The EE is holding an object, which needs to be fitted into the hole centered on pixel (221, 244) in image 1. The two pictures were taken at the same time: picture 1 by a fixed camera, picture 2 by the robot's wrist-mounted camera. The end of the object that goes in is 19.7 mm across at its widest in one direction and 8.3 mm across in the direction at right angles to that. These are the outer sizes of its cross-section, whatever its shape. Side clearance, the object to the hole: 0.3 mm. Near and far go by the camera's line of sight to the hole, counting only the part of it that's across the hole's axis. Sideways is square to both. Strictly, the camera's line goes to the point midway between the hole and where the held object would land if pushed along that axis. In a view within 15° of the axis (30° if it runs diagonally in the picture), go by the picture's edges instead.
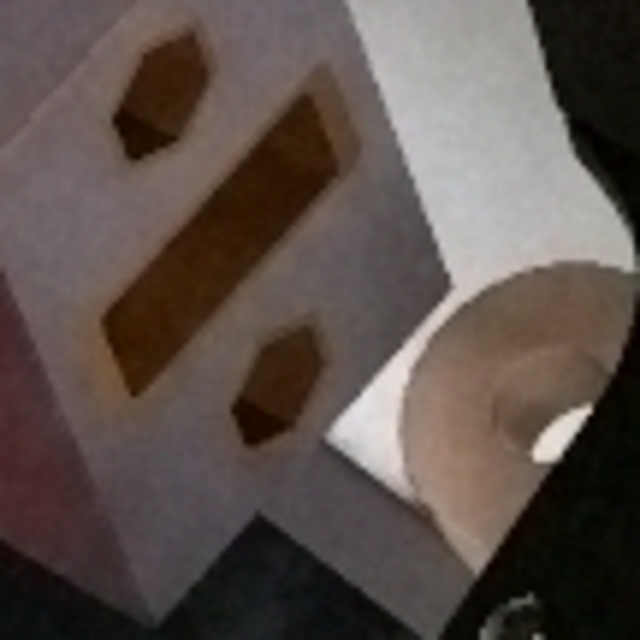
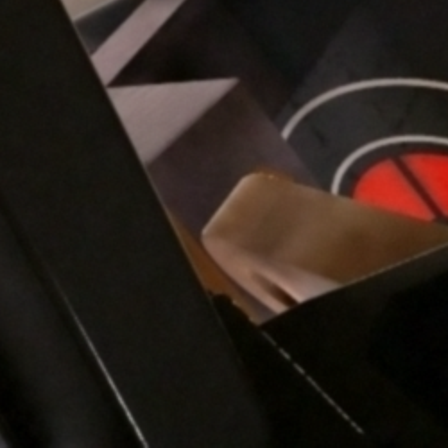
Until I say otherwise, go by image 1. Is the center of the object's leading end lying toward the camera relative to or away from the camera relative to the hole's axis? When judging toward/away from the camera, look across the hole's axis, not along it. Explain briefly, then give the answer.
Image 1: leading end at (461, 349), hole at (221, 244)
Image 2: leading end at (247, 243), hole at (181, 293)
Let g be the gap along the axis, d the offset away from image 1's camera, and s the offset downward in image 1
s ≈ -1.6 mm
In image 1 it looks 15.9 mm out along the axis: 0.85 g + 0.52 d = 15.9
In image 2 it looks -7.5 mm across the axis (down is positive): -1.0 d + 0.05 s = -7.5
Solving: g = 14.2 mm, d = 7.4 mm
So: away
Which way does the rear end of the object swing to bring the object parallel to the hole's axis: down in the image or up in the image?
up
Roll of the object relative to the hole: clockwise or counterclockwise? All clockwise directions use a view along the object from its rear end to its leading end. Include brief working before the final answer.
Across its leading end, its midline runs from (403, 412) to (518, 287)
Matched to the hole, that would run from (399, 405) to (522, 293)
So it's rolled about 8° counterclockwise
So: counterclockwise
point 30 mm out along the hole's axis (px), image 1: (596, 455)
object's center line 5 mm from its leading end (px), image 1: (516, 391)
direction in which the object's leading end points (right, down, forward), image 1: [-0.63, -0.47, 0.62]
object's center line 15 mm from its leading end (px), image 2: (325, 269)
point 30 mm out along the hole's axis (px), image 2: (303, 336)
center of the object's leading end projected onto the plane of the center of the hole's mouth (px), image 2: (196, 232)
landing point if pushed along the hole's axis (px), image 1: (288, 253)
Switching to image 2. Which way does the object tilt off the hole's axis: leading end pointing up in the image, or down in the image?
up
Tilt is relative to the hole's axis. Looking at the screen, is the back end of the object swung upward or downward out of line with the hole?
downward
